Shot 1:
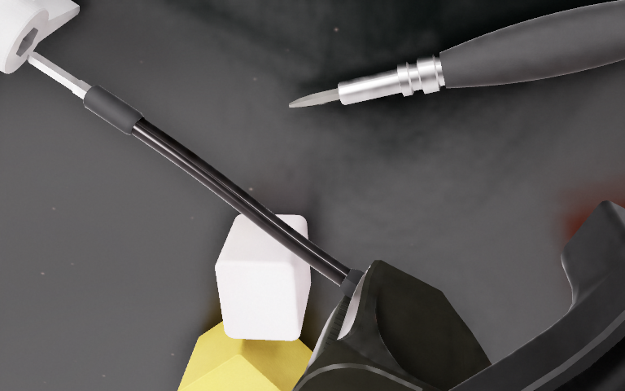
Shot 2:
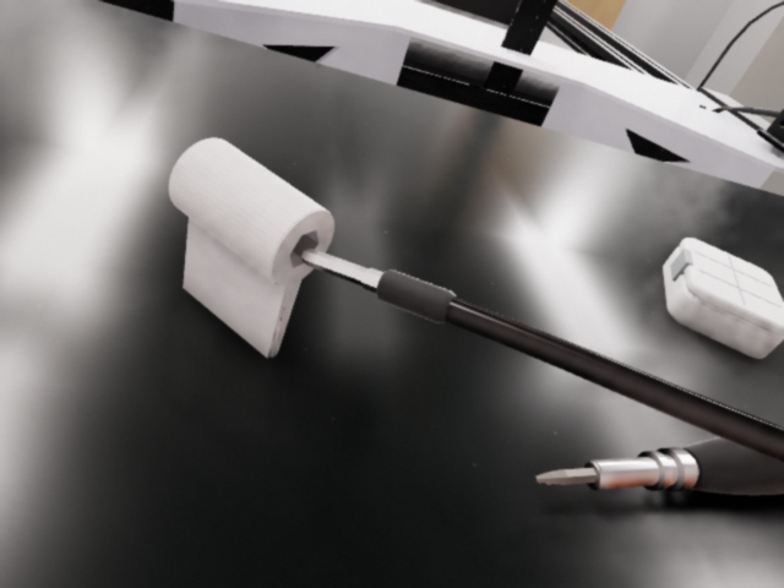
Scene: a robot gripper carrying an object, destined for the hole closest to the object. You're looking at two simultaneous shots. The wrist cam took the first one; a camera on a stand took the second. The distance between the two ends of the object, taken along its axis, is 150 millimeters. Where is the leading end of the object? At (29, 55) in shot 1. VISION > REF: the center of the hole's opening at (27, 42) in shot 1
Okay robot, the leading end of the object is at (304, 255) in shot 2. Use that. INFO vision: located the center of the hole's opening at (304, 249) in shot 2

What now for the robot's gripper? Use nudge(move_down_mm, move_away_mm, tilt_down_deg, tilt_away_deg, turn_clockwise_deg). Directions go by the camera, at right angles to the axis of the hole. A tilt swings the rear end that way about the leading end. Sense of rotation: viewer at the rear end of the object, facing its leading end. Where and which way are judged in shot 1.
nudge(-2.7, -0.6, -2, 14, 0)
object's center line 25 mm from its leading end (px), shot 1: (104, 105)
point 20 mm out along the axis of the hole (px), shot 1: (92, 83)
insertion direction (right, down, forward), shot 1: [-0.83, -0.53, -0.18]
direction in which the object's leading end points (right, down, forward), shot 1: [-0.83, -0.55, 0.06]
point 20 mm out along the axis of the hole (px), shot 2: (370, 297)
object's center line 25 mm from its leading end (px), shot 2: (402, 292)
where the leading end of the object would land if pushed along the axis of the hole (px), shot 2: (297, 249)
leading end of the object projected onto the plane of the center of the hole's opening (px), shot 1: (22, 50)

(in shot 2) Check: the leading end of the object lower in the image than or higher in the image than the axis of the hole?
lower

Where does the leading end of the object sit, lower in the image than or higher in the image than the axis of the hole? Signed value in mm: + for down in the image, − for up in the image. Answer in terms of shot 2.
+1
